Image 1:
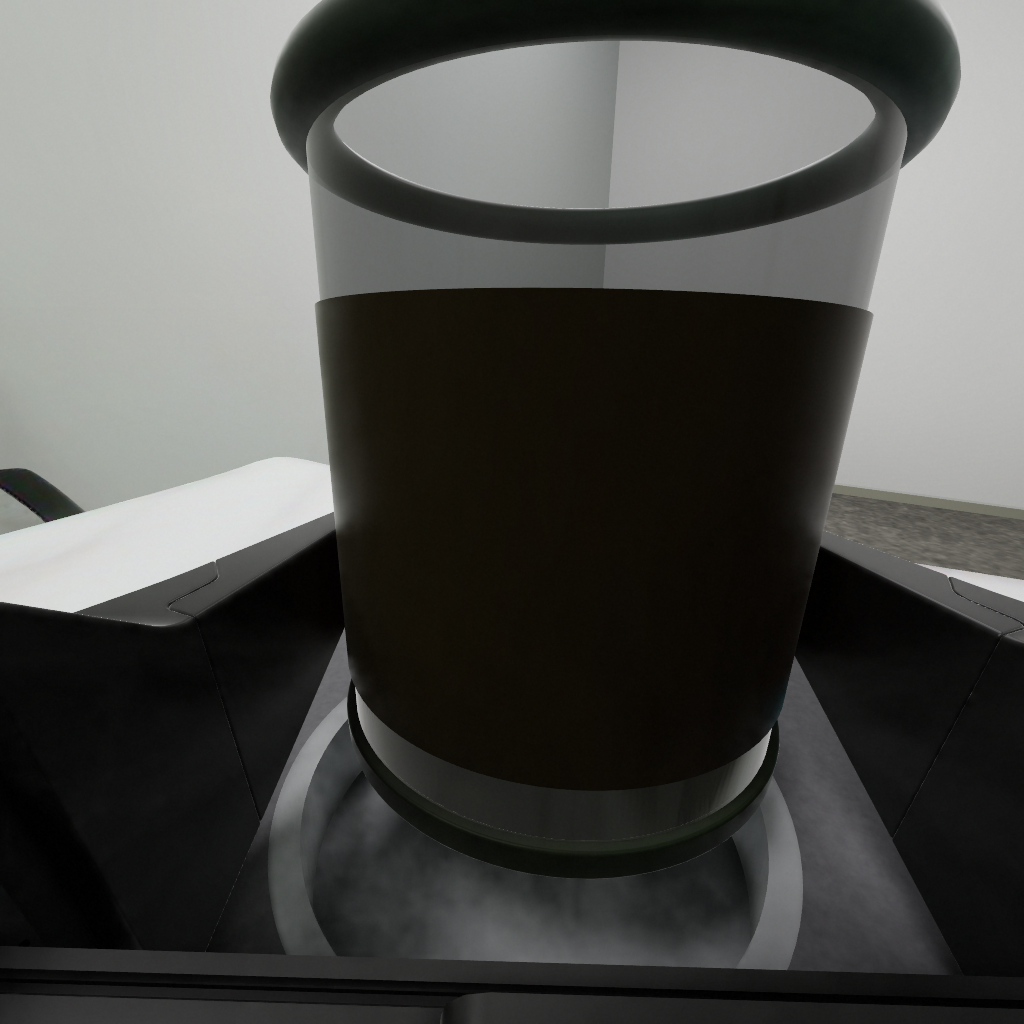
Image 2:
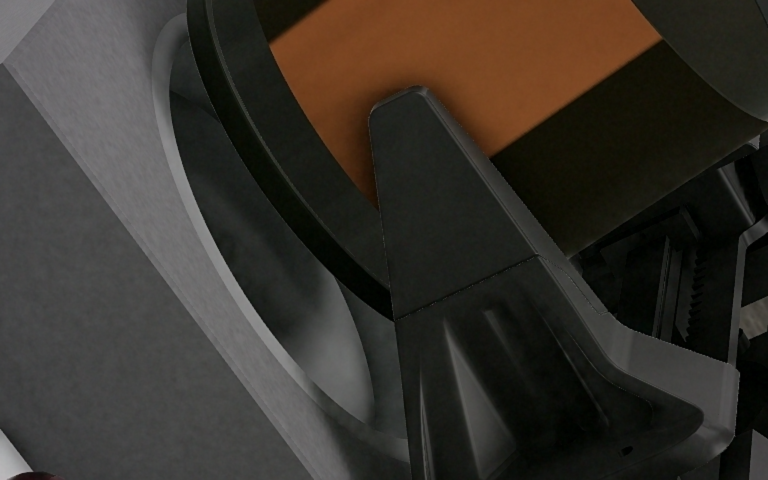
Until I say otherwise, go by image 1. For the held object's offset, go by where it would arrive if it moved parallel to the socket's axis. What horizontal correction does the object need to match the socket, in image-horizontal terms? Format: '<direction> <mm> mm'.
left 4 mm
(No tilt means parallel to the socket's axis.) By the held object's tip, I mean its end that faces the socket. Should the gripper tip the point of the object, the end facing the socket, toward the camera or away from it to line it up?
Away from it
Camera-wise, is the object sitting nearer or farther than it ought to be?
farther
